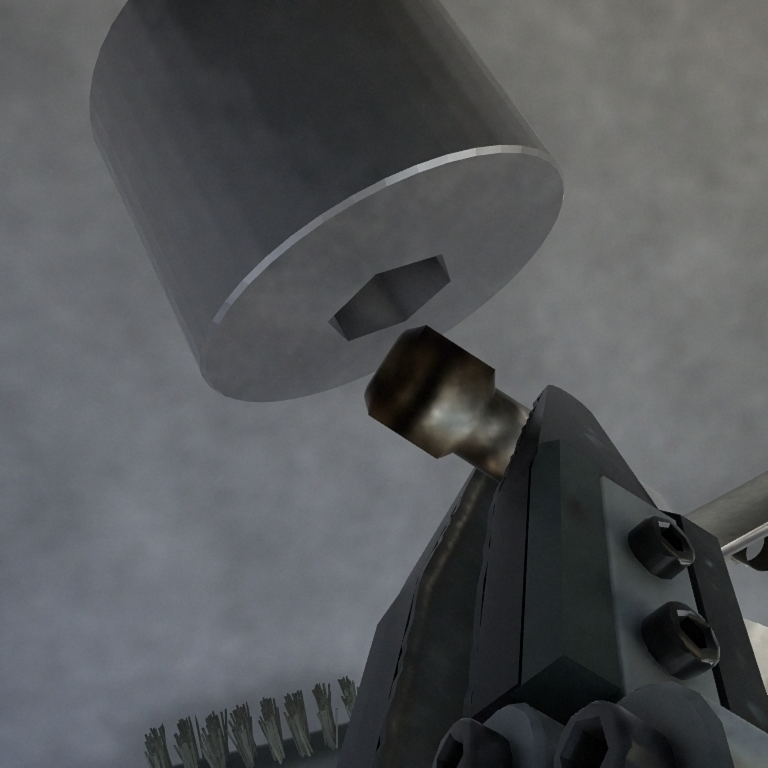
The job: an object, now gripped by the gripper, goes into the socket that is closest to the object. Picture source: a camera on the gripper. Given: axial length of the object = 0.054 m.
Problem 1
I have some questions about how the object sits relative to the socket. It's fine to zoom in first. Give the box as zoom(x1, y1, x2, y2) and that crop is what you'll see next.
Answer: zoom(230, 210, 600, 580)
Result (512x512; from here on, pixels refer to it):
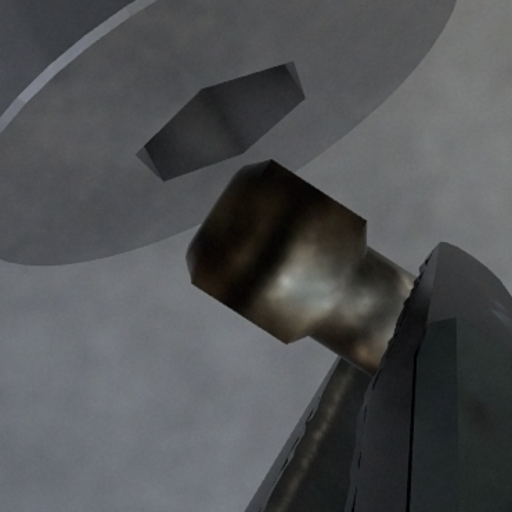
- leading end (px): [211, 209]
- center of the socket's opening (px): [224, 125]
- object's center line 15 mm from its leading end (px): [325, 282]
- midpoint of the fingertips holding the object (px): [419, 300]
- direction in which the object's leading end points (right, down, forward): [-0.84, -0.54, -0.03]
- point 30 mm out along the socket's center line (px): [362, 362]
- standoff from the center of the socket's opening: 7.5 mm
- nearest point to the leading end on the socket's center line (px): [256, 180]
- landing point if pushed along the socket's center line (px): [180, 153]
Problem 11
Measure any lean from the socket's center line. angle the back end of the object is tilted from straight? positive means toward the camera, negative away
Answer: -19°
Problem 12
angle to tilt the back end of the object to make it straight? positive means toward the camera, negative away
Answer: +19°
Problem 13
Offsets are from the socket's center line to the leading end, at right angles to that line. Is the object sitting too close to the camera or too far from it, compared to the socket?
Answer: Too far
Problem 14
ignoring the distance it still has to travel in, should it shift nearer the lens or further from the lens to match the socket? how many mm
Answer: nearer the lens, 0.7 mm
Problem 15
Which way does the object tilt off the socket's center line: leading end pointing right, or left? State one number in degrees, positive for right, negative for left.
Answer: -27
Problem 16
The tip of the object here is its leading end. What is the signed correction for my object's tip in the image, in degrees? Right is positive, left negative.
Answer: 27°
